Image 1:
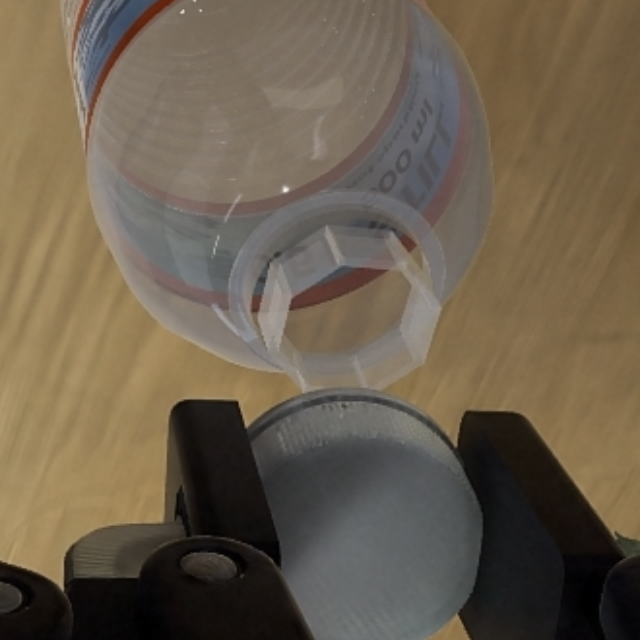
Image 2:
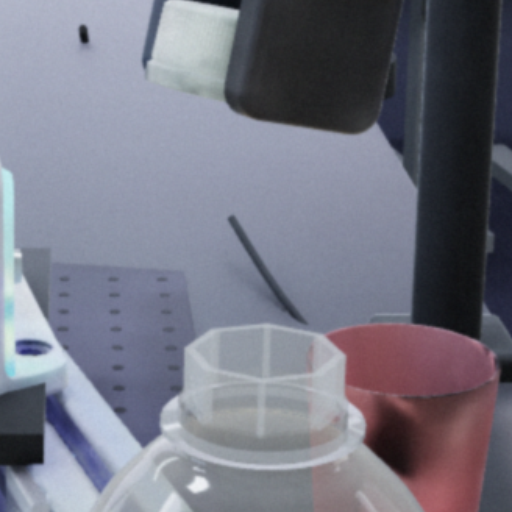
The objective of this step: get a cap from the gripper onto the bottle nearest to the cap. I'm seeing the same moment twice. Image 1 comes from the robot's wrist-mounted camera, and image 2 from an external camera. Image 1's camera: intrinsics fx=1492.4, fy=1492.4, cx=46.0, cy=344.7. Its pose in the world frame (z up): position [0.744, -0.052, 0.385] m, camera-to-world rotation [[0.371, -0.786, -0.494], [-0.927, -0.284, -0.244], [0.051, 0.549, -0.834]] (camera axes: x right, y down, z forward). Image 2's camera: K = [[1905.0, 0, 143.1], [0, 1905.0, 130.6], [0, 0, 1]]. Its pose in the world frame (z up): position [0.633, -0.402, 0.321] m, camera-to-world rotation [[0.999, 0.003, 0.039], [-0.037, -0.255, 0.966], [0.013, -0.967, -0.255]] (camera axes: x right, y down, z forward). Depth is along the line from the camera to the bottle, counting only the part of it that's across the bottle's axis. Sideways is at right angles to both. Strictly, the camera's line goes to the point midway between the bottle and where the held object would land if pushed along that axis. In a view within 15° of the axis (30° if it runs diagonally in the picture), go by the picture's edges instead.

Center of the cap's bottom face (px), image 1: (338, 503)
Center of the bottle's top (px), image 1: (354, 329)
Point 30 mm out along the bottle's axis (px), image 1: (411, 467)
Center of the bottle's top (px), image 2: (264, 351)
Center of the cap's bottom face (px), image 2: (240, 98)
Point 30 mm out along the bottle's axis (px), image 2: (270, 155)
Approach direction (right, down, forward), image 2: [-0.01, 0.97, 0.26]
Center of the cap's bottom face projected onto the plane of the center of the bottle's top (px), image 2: (234, 329)
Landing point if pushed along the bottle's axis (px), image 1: (280, 332)

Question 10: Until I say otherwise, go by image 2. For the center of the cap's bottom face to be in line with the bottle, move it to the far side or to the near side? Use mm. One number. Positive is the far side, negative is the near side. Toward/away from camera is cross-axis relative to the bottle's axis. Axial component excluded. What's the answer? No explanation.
-8.8

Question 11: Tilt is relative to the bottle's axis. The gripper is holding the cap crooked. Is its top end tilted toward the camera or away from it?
away

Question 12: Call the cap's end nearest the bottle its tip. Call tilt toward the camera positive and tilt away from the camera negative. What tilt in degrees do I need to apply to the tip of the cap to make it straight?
-10°

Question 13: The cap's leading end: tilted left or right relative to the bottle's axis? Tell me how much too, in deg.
Left, 10°

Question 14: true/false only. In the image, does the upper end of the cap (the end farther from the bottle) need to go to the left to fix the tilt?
true
